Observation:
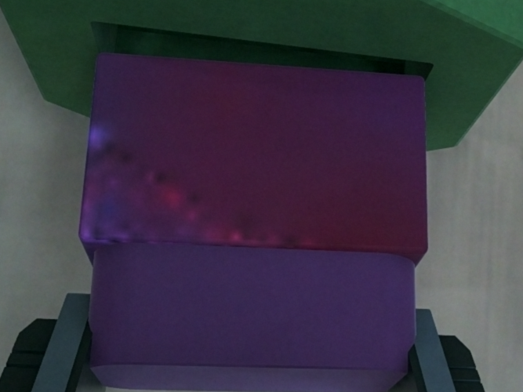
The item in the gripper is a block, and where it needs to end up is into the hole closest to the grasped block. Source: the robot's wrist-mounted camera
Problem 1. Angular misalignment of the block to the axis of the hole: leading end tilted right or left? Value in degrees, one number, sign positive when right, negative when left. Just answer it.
-3
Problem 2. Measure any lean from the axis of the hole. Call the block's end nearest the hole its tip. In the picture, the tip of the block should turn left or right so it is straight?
right
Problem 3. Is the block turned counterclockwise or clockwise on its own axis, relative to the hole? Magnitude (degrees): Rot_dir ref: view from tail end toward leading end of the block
Counterclockwise, 1 degree
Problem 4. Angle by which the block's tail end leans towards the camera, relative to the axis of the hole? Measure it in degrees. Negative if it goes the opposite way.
5
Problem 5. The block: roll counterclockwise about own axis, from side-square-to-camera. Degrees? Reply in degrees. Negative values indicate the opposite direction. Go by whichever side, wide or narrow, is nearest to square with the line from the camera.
-2
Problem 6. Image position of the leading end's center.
(261, 98)
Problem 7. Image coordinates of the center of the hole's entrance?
(262, 78)
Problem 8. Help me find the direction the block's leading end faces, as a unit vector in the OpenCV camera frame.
[0.00, -0.95, 0.31]
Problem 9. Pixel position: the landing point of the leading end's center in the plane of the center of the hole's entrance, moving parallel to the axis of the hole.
(263, 79)
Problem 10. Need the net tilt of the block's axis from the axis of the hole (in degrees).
5 degrees
